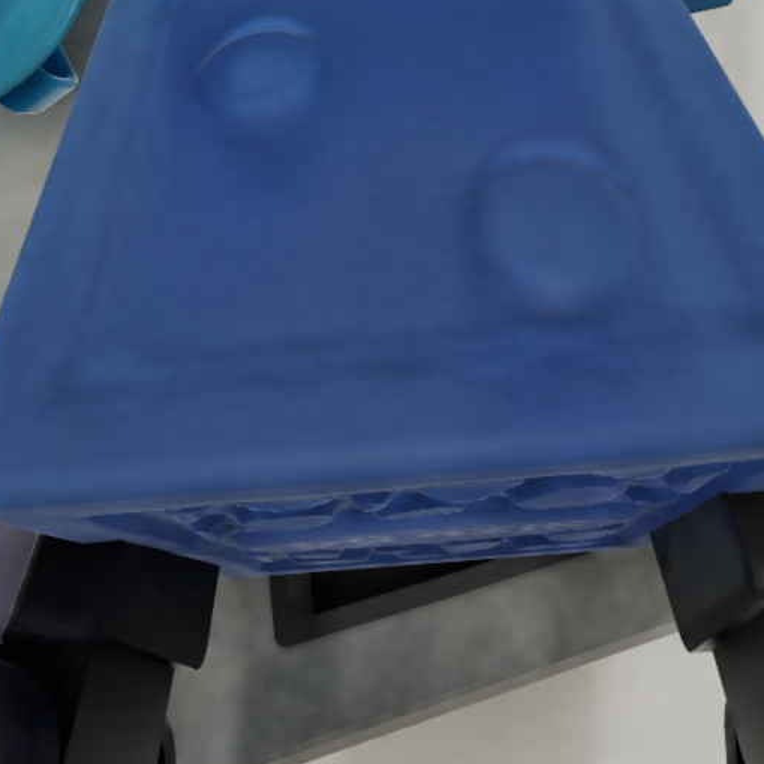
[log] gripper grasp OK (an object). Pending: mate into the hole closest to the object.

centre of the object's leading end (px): (420, 351)
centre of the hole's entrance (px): (414, 405)
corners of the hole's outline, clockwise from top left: (258, 320), (497, 254), (622, 518), (292, 626)
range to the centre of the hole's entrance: 12.2 cm
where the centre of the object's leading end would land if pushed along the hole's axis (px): (431, 426)
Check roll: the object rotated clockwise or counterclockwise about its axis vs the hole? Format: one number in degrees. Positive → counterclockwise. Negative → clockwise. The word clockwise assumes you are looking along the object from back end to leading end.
-11
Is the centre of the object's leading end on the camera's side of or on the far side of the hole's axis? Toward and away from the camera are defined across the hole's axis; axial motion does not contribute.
camera's side
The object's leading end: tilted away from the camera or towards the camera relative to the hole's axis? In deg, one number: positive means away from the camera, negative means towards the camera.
+6
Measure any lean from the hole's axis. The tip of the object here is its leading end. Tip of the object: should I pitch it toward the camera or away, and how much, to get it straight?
Toward, 6°
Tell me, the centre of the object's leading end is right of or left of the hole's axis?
right
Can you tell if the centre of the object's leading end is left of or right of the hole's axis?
right
